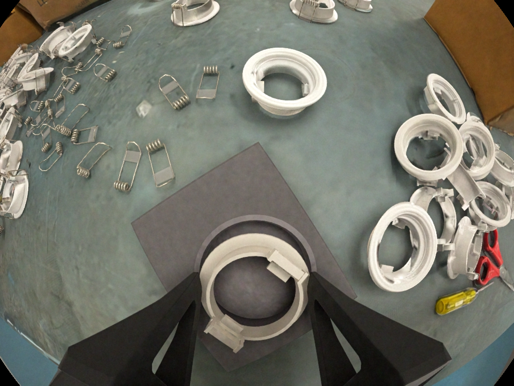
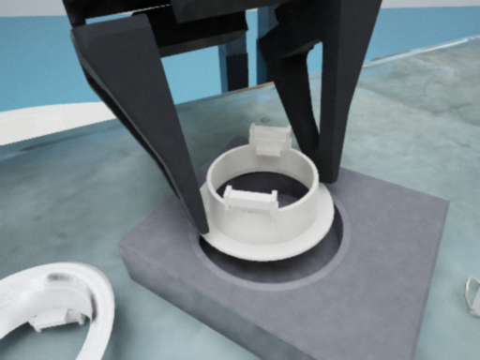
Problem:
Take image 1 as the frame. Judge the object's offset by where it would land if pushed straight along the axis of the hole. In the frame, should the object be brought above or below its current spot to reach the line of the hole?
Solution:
Above
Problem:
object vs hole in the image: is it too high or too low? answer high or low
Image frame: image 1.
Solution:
low
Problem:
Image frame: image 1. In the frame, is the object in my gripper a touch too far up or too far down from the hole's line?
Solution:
down
